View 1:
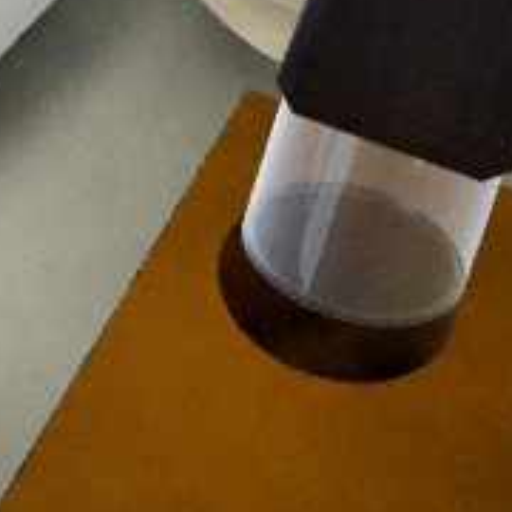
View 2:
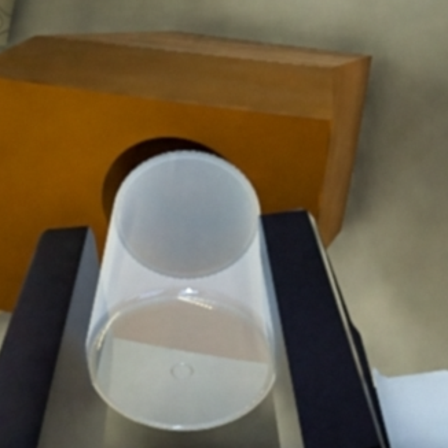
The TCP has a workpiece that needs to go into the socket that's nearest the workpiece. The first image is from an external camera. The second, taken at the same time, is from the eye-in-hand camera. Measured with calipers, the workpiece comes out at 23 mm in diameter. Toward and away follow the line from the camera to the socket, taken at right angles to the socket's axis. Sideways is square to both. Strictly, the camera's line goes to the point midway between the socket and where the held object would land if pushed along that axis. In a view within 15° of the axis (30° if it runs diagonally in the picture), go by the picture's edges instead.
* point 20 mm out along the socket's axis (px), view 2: (141, 273)
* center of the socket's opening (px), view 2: (174, 207)
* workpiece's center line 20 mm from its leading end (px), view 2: (184, 287)
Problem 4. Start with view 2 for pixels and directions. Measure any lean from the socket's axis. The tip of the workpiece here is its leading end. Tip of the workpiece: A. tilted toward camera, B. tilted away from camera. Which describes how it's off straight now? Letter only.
B
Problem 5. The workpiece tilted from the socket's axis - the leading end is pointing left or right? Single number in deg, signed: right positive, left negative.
-10
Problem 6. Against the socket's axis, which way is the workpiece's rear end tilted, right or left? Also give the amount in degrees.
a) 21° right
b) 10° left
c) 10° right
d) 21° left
c
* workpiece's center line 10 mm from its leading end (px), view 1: (382, 168)
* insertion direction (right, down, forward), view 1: [-0.28, 0.75, 0.60]
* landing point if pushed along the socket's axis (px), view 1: (350, 265)
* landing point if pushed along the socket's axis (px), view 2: (189, 211)
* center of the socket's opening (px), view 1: (341, 281)
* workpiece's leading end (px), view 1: (355, 250)
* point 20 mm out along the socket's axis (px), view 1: (390, 136)
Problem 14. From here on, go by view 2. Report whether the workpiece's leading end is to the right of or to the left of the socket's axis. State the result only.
right
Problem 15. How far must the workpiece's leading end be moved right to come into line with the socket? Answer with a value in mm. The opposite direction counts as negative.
-2.4
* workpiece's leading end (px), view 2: (186, 217)
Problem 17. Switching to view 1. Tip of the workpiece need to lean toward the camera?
No
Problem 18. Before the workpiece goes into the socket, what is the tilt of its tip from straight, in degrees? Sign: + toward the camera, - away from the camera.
+11°
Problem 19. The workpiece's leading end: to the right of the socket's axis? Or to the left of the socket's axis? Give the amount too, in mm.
0.3 mm right
